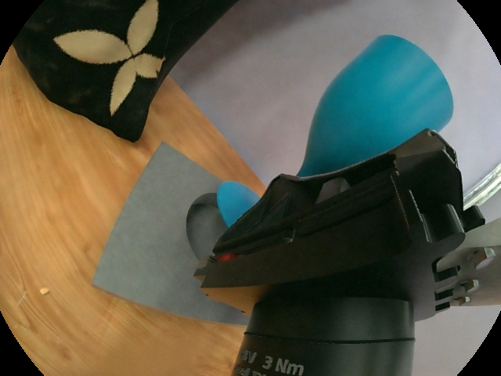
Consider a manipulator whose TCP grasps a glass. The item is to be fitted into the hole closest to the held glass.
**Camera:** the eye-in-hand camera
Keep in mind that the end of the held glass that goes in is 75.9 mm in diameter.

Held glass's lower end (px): [253, 219]
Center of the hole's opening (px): [227, 233]
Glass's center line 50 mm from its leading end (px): [302, 179]
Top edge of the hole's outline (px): [206, 193]
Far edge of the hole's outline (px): [252, 220]
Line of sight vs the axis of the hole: 44.4°
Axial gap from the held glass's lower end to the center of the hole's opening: 27 mm
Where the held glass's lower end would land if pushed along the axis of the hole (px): [232, 230]
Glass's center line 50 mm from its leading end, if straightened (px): [305, 189]

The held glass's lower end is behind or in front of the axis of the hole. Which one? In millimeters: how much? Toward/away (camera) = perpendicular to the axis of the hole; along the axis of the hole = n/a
Behind, 7 mm

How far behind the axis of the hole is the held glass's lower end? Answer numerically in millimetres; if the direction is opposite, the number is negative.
+7

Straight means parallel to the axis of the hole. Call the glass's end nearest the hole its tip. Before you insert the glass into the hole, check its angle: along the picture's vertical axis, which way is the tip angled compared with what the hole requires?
Down

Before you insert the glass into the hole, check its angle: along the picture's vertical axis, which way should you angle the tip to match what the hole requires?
Up

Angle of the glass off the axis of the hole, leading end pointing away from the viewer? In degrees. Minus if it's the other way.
-9.4

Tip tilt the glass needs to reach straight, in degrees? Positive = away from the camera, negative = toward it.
+9.4°
